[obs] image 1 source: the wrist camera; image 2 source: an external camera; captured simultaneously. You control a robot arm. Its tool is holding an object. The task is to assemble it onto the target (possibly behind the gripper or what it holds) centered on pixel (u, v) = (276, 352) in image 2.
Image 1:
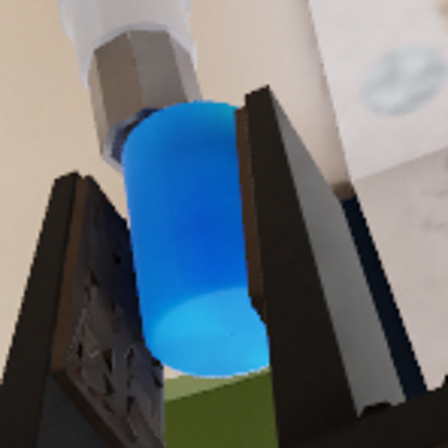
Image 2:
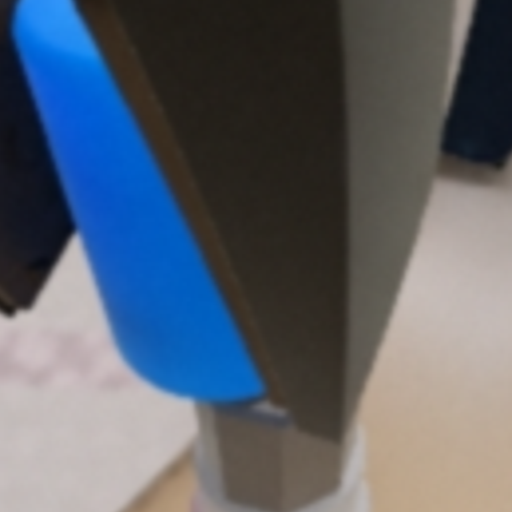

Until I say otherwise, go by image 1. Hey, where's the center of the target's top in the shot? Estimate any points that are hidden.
(156, 144)
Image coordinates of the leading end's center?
(195, 152)
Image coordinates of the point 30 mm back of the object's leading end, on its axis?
(223, 296)
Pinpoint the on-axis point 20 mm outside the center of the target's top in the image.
(178, 237)
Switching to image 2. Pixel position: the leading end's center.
(223, 302)
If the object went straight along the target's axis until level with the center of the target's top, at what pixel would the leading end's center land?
(227, 333)
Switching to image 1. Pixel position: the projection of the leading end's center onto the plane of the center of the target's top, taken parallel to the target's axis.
(189, 131)
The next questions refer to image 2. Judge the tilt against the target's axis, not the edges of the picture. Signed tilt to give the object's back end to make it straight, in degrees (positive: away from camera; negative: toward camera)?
+4°
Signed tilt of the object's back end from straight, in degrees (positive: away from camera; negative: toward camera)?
-4°
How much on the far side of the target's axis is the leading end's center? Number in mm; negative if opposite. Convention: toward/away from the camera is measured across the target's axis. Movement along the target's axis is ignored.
3
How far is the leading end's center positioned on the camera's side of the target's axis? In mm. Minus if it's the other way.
-3
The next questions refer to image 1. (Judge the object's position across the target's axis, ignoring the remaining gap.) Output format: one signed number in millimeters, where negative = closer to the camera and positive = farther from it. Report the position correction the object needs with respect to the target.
1
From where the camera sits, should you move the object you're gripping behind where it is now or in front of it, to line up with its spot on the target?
Behind
